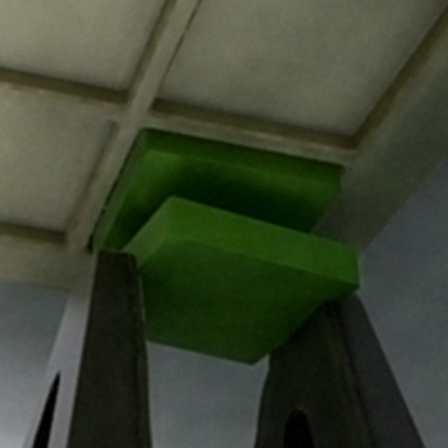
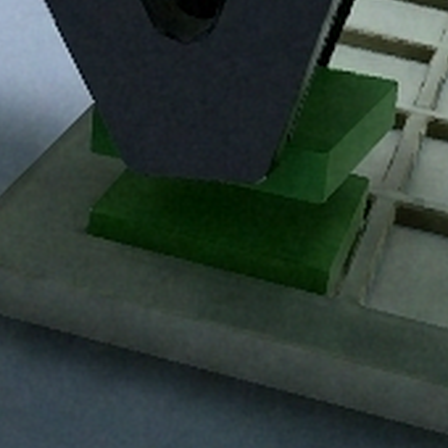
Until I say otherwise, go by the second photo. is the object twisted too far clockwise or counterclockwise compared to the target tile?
clockwise
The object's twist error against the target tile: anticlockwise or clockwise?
The twist error is clockwise.
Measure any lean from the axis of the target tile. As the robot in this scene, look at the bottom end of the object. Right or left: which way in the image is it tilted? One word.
right
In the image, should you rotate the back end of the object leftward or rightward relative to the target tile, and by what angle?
Rightward, 4°
